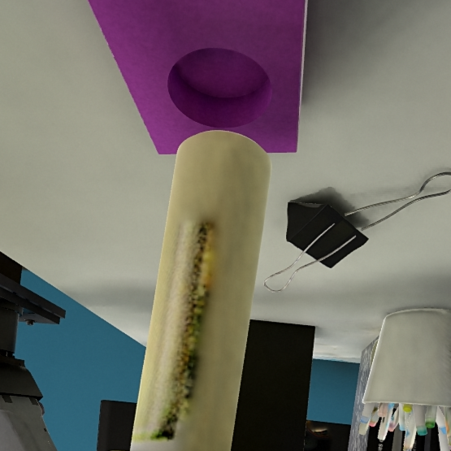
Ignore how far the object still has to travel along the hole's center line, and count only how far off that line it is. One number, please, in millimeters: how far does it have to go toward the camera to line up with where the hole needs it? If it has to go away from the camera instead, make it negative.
-4.5 mm
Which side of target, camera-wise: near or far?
Near.
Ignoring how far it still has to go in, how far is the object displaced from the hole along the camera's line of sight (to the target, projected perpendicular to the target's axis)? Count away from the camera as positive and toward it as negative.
-4.5 mm
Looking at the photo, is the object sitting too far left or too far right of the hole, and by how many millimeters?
Too far right, 3.3 mm
